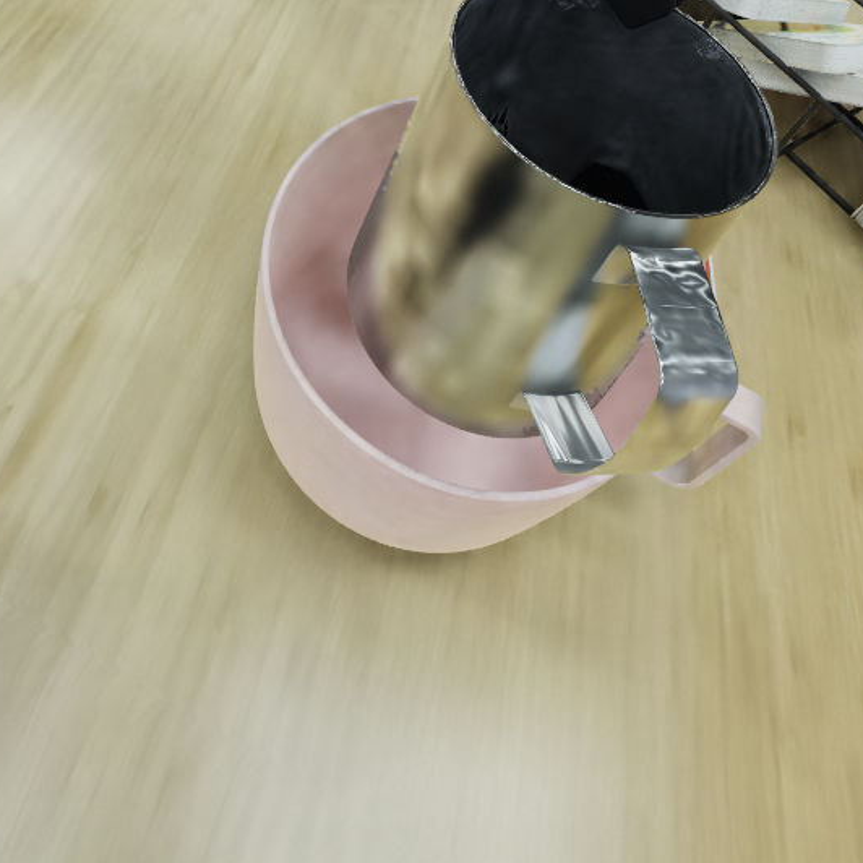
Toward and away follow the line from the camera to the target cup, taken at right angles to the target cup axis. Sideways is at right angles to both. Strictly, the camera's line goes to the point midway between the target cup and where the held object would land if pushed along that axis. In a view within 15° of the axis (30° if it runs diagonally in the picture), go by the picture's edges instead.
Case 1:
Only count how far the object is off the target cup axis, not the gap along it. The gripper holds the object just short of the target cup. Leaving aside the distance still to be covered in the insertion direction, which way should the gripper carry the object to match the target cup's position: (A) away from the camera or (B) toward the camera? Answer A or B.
A

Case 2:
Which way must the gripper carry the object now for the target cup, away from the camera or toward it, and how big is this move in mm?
Away from the camera, 14 mm.

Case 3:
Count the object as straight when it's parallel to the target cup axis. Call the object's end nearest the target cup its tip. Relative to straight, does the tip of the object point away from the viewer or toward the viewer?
toward
